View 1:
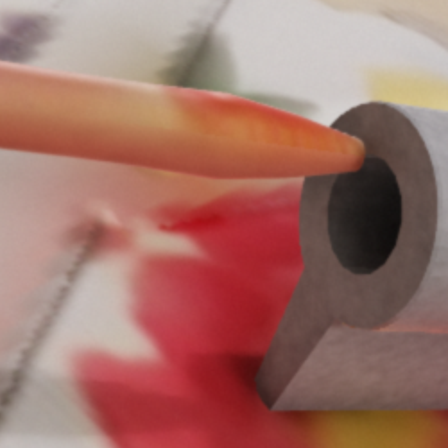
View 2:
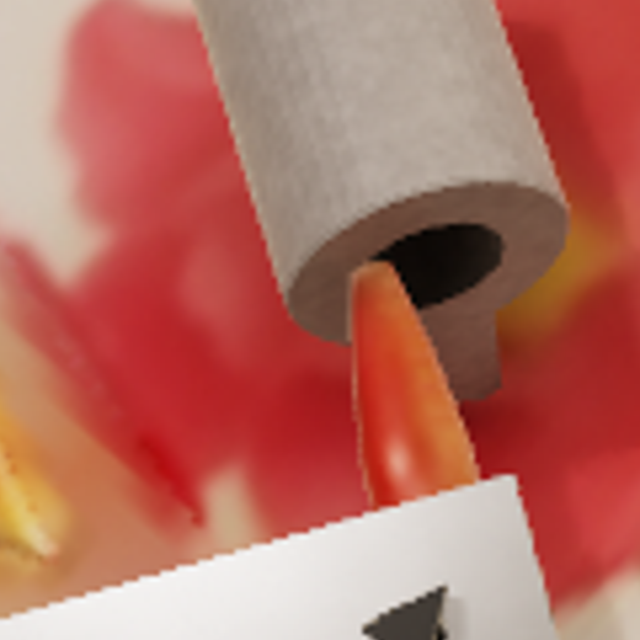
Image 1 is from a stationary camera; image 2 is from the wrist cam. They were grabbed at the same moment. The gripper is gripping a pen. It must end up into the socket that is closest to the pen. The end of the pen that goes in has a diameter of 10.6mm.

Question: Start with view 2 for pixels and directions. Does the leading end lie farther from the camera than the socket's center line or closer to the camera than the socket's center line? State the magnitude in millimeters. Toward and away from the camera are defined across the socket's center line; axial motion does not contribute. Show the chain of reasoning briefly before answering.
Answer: View 2: leading end at (371, 273), socket at (429, 268)
View 1: leading end at (355, 155), socket at (363, 213)
Let g be the gap along the axis, d the offset away from view 2's camera, and s the offset to the right in view 2
s ≈ -5.5 mm
In view 2 it looks -1.4 mm out along the axis: 0.88 g + 0.47 d + 0.01 s = -1.4
In view 1 it looks -7.5 mm across the axis (down is positive): 0.77 d + 0.64 s = -7.5
Solving: g = 1.2 mm, d = -5.2 mm
So: 5.2 mm closer
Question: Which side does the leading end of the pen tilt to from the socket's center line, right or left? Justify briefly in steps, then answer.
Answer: Leading end at (371, 273)
10 mm back along its center line: (394, 365)
If it were straight, that would be at (400, 362)
The difference has a component of 6.7 px left
At about 10.43 px/mm, that's 6.7 / 10.43 = 0.6 mm
Its tail end leans asin(0.6 / 10) = 3° that way, so its leading end points right
So: Right
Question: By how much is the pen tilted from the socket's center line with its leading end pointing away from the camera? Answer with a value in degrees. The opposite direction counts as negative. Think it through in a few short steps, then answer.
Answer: If it were straight, the pen would be seen about 62° from end-on
It's seen about 63° from end-on
Its tail end leans 63 - 62 = 1° farther from the camera, so its leading end points closer to the camera
So: -1
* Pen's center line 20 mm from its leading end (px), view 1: (219, 136)
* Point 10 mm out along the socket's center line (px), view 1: (299, 208)
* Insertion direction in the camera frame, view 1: [0.86, 0.12, 0.50]
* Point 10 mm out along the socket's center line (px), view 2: (458, 355)
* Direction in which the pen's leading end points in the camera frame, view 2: [-0.22, -0.94, 0.27]
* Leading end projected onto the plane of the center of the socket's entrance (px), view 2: (368, 262)
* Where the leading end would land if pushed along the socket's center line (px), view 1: (363, 155)
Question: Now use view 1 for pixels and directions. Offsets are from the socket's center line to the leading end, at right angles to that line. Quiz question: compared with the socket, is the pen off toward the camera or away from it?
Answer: Away from it
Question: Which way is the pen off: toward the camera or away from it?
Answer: Away from the camera, 1.1 mm.
